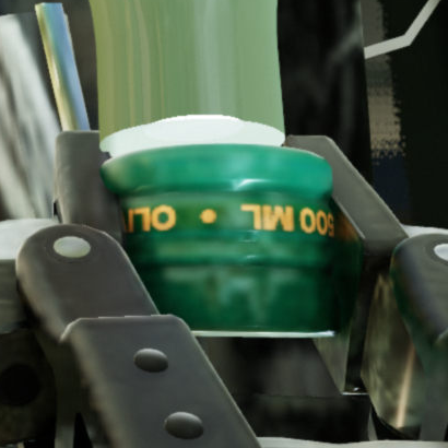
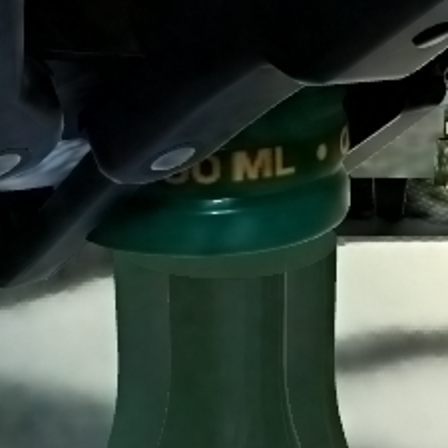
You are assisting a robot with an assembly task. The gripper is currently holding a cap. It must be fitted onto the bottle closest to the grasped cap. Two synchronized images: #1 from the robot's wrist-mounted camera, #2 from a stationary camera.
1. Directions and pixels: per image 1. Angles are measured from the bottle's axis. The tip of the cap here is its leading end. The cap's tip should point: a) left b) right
a
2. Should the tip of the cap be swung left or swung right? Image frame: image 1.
It should be swung left.
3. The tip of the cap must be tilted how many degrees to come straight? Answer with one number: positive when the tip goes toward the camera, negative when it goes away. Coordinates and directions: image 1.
-3.9°
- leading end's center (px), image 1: [212, 162]
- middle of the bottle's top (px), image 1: [190, 143]
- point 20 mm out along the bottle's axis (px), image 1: [199, 288]
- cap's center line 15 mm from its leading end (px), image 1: [216, 272]
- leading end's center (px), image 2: [208, 220]
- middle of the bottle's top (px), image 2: [225, 238]
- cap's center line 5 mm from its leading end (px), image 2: [206, 175]
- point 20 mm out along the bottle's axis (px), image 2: [223, 58]
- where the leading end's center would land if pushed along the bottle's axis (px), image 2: [208, 244]
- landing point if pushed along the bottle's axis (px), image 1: [211, 142]
